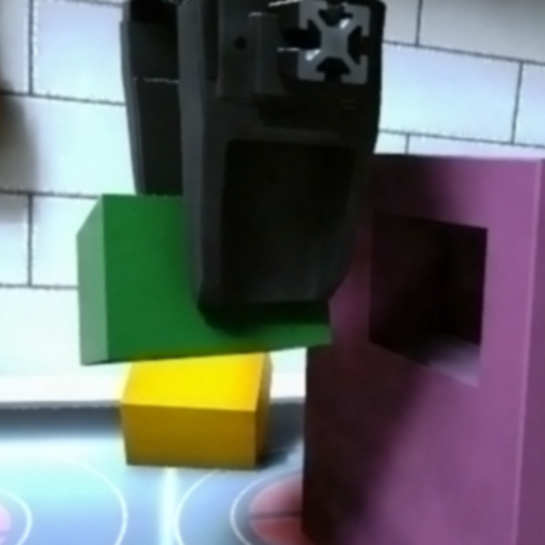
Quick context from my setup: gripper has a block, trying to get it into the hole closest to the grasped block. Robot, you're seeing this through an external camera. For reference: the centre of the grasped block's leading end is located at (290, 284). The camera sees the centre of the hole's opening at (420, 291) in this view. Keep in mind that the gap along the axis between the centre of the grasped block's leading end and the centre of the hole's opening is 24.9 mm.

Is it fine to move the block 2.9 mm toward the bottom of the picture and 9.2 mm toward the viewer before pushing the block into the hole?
Not yet. Swing the block's rear end 4° toward the viewer, pivoting on its leading end. Turn it 15° clockwise, as seen from its rear end. Then make that move, and slide it straight in.
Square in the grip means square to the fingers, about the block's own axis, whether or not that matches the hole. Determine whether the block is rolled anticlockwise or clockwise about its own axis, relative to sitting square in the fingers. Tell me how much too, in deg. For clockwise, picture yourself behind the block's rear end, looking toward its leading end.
anticlockwise, 21°
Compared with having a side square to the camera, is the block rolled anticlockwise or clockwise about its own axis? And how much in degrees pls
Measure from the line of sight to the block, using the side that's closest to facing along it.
anticlockwise, 6°
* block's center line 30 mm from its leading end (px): (130, 288)
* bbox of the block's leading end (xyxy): [258, 201, 331, 352]
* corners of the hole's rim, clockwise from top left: (373, 210), (487, 228), (478, 388), (368, 341)
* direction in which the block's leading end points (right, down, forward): [0.85, -0.01, 0.53]
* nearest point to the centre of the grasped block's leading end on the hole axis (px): (311, 297)
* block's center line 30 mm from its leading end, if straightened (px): (132, 291)
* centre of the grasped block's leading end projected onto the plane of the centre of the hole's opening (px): (397, 279)
